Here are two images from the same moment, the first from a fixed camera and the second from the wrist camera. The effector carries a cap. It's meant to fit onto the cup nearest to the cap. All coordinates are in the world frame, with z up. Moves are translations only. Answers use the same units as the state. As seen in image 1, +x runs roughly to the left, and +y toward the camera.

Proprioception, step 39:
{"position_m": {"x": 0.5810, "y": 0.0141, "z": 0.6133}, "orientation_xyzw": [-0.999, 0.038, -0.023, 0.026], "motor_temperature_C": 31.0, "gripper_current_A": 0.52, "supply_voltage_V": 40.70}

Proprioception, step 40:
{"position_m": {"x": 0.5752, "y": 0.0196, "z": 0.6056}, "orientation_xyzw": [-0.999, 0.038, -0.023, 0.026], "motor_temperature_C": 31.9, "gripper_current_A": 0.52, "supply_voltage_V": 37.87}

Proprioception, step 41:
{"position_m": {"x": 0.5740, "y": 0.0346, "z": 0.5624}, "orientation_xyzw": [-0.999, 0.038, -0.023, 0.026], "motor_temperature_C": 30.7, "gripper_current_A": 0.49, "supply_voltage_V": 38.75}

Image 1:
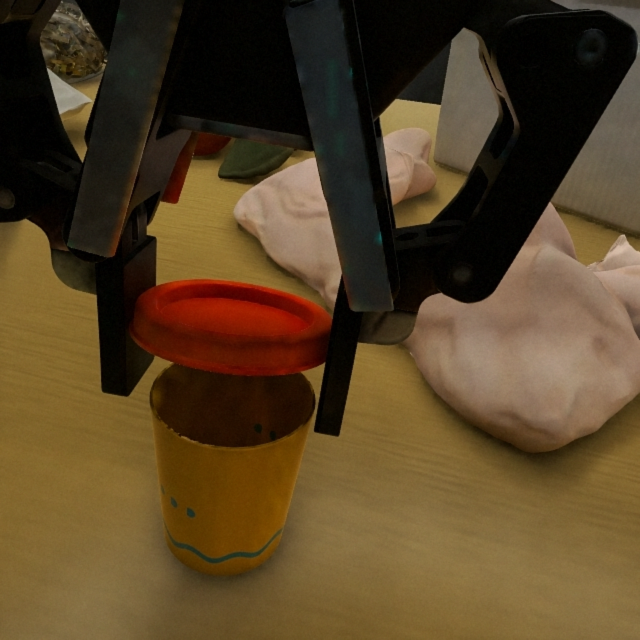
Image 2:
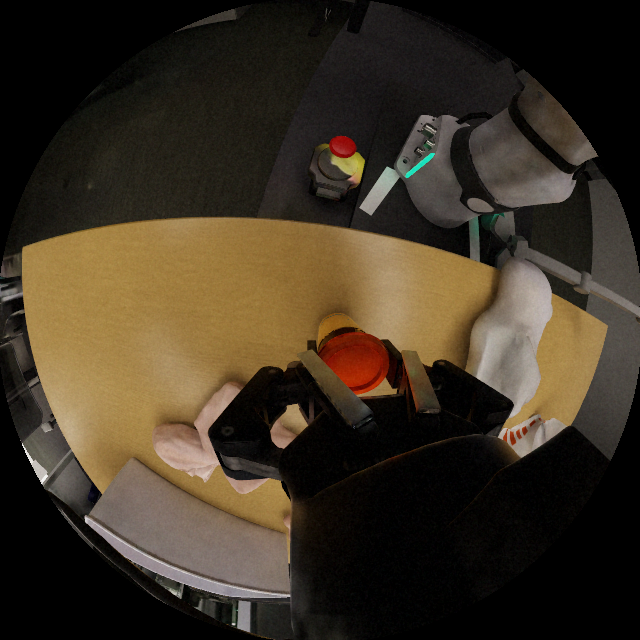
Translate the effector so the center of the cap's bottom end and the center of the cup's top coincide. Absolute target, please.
{"x": 0.5740, "y": 0.0342, "z": 0.5432}
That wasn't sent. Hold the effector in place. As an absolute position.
{"x": 0.5740, "y": 0.0346, "z": 0.5624}
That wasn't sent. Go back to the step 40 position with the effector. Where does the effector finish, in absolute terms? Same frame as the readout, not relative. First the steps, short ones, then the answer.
Now at {"x": 0.5740, "y": 0.0346, "z": 0.5624}
Move by {"x": 0.0012, "y": -0.0150, "z": 0.0432}
x: 0.5740 + 0.0012 = 0.5752
y: 0.0346 - 0.0150 = 0.0196
z: 0.5624 + 0.0432 = 0.6056
Final answer: {"x": 0.5752, "y": 0.0196, "z": 0.6056}
